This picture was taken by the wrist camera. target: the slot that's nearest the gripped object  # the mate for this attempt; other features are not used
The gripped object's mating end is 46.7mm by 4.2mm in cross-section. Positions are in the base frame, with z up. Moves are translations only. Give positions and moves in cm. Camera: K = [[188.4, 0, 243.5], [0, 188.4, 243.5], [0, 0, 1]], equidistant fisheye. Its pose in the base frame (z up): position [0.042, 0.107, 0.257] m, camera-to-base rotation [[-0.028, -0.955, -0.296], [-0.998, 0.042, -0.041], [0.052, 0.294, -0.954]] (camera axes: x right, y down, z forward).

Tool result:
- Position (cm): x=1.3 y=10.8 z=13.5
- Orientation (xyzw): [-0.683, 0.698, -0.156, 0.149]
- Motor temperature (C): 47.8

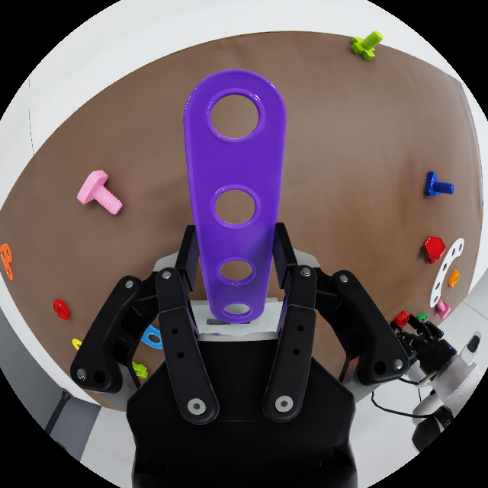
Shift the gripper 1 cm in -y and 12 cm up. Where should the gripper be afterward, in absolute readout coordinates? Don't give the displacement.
x=1.3 y=9.8 z=25.5
